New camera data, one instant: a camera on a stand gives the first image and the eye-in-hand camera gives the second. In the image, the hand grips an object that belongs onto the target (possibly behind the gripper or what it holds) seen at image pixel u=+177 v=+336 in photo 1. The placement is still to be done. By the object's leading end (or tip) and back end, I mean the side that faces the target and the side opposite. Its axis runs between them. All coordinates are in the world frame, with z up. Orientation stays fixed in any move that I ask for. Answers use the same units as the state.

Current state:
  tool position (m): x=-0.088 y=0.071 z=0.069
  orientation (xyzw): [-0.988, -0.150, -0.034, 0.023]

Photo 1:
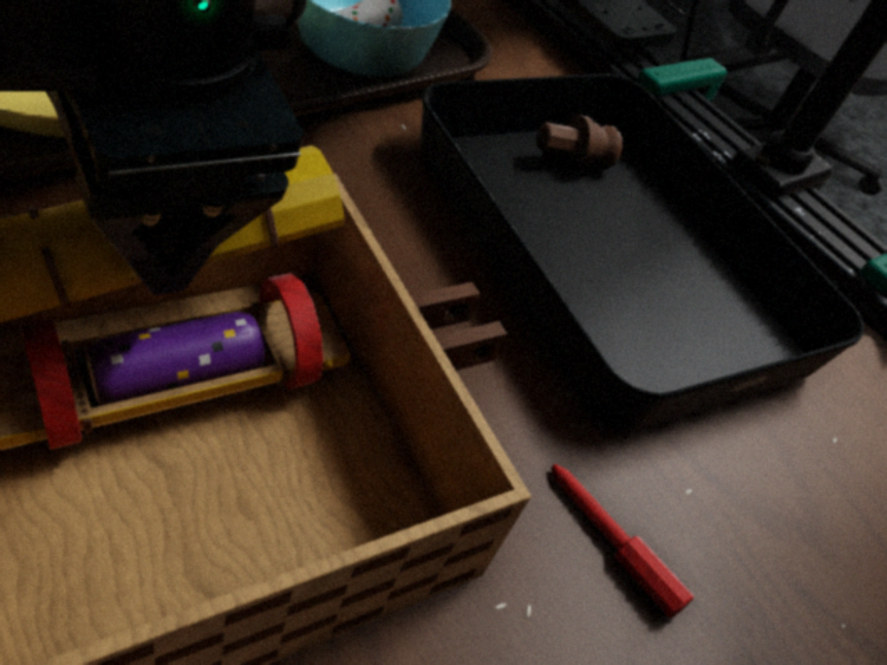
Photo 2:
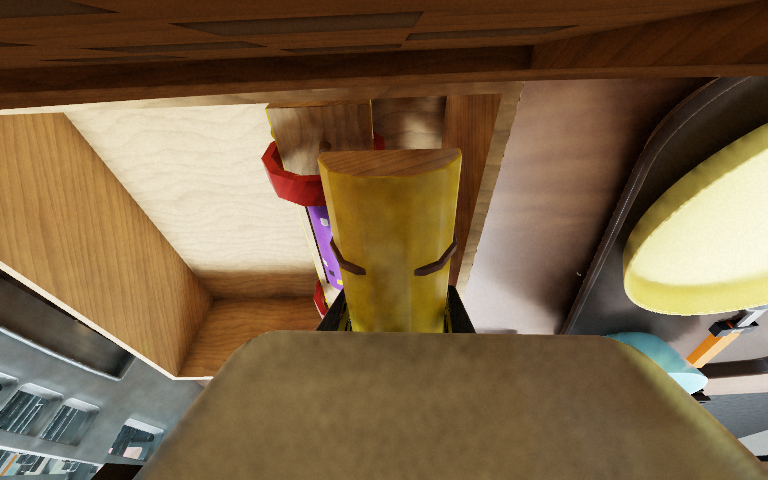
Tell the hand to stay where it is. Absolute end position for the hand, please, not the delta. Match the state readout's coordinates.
x=-0.088 y=0.071 z=0.069

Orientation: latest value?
[-0.988, -0.150, -0.034, 0.023]

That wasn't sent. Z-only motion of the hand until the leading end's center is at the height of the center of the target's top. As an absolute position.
x=-0.088 y=0.071 z=0.037
